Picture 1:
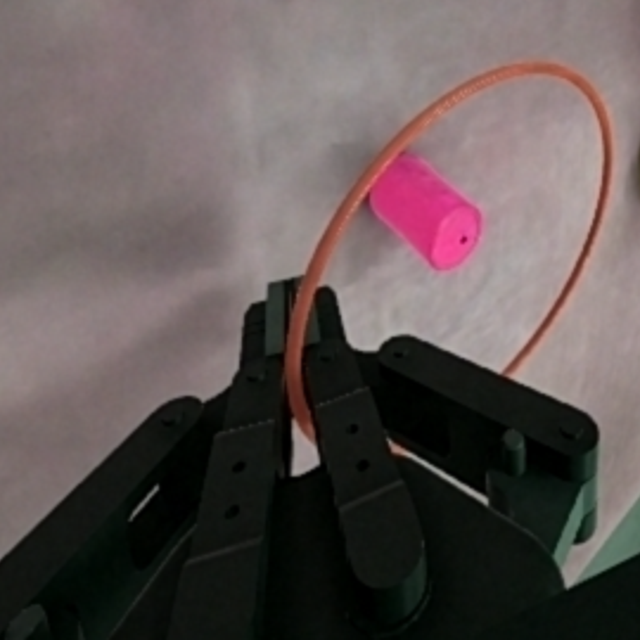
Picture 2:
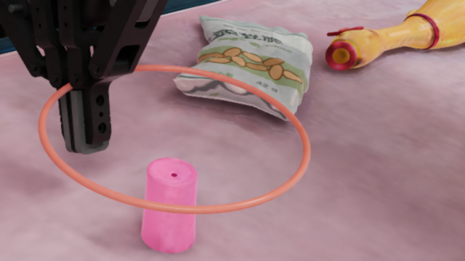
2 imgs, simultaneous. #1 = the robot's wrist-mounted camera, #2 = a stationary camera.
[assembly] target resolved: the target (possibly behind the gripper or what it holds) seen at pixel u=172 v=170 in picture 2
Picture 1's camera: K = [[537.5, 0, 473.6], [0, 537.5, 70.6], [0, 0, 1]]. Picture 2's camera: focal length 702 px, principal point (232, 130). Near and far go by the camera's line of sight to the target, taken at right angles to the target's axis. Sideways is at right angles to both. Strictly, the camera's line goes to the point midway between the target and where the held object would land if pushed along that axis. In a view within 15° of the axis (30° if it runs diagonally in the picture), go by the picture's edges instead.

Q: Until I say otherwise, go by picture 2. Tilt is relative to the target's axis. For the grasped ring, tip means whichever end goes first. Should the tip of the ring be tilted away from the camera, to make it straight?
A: No

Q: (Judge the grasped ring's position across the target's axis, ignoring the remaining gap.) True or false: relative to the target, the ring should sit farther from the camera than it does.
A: False

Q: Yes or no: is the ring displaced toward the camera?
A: No

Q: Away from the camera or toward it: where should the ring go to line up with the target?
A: Toward it
